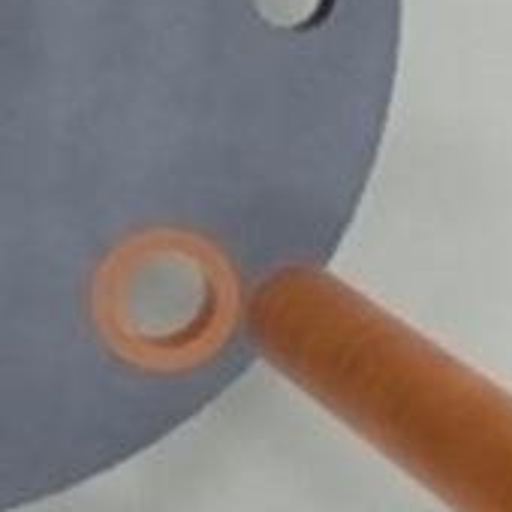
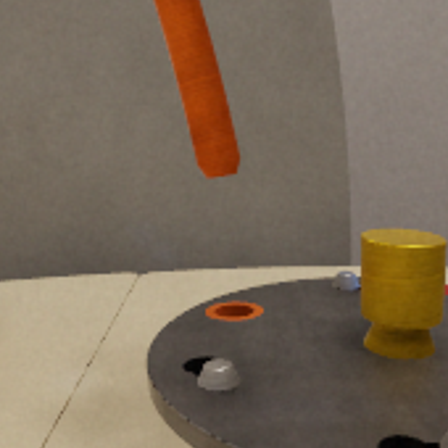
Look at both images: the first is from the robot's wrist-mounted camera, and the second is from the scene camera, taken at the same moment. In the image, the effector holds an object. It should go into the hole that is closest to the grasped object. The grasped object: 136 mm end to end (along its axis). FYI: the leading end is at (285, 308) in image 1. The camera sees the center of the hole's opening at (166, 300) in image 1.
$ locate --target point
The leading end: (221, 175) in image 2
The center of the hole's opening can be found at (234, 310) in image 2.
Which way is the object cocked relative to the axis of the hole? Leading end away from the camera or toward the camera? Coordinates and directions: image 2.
Toward

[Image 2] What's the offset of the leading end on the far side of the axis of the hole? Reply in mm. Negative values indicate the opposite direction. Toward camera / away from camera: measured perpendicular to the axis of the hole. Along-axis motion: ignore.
-9.5

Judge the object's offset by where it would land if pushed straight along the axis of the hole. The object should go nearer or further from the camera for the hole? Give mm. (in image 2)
Further, 9.5 mm.

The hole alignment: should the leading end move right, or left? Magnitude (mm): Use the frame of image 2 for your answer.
Right, 0.6 mm

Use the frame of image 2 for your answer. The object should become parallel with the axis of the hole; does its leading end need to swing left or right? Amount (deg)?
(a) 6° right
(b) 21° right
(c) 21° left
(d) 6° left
d

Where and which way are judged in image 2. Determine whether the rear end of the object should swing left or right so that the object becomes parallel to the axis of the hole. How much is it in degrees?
Right, 6°
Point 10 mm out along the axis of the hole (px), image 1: (187, 319)
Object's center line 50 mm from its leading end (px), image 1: (505, 469)
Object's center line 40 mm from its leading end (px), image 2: (186, 33)
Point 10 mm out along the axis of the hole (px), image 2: (232, 279)
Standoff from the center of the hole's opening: 41.8 mm
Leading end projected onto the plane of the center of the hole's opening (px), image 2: (232, 321)
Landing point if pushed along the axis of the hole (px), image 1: (186, 228)

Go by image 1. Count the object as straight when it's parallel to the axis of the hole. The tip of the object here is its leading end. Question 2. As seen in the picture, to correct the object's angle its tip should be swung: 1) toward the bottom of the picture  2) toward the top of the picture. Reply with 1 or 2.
1

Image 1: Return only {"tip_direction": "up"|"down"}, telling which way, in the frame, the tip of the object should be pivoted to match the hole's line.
{"tip_direction": "down"}
